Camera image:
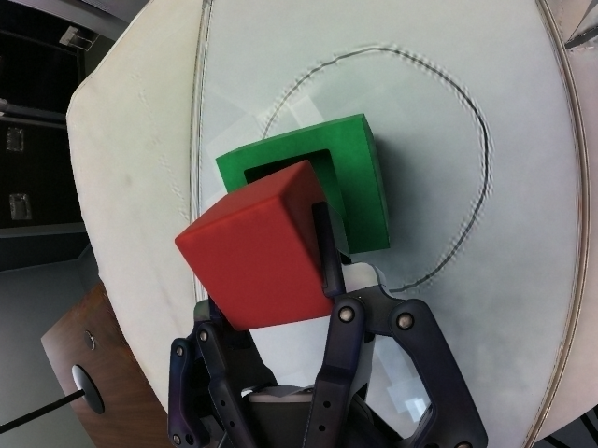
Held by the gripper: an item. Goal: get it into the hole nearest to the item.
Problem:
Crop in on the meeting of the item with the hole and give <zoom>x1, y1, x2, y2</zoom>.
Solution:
<zoom>140, 90, 390, 340</zoom>
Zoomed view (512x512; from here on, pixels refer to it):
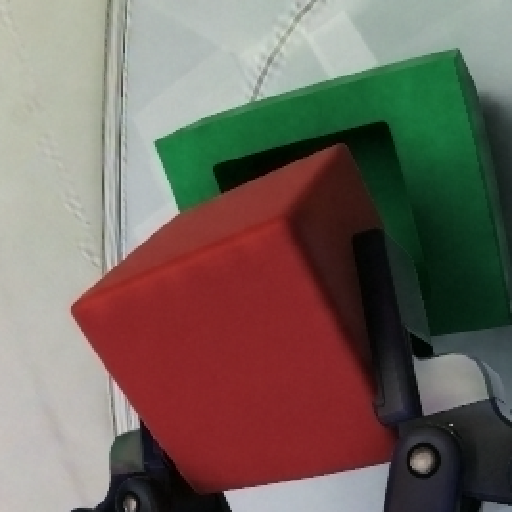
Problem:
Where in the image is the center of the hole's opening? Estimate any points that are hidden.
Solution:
(322, 231)
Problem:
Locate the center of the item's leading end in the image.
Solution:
(299, 267)
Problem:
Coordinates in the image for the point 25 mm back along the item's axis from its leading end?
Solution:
(270, 318)
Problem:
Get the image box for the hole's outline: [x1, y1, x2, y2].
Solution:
[210, 119, 433, 324]
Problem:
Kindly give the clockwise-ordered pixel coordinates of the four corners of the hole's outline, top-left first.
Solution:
(210, 165), (387, 119), (433, 299), (268, 324)
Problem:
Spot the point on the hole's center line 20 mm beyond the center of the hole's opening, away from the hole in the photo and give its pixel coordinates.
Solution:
(303, 260)
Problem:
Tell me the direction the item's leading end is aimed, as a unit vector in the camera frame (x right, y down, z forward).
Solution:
[0.21, -0.44, 0.87]
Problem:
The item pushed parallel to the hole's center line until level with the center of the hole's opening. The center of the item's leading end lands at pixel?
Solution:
(318, 238)
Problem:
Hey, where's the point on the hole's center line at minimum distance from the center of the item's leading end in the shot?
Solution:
(303, 260)
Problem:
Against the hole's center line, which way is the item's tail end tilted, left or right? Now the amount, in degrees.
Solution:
1 degree right
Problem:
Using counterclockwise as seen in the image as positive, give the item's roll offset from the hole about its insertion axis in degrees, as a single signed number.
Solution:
9
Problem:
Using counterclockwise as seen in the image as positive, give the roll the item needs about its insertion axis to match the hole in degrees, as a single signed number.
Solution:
-9
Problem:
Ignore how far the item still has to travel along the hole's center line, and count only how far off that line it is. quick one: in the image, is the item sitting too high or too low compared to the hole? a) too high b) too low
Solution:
b
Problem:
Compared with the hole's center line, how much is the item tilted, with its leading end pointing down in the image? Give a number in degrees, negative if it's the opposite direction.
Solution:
-1
